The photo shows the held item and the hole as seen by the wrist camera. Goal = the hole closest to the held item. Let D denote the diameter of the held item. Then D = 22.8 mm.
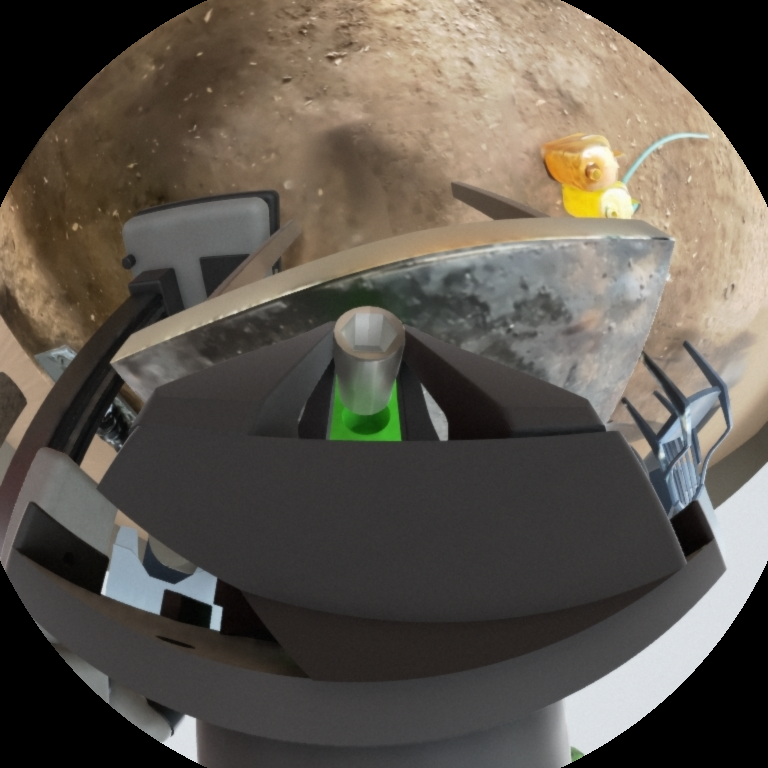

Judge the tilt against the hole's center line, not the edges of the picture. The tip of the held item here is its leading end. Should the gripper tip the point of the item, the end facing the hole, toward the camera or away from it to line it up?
Toward the camera
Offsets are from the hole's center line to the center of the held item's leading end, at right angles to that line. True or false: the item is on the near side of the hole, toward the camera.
True
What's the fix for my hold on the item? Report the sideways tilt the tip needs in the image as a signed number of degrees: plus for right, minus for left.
3°
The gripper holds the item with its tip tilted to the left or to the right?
The tip is tilted to the left.
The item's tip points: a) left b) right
a
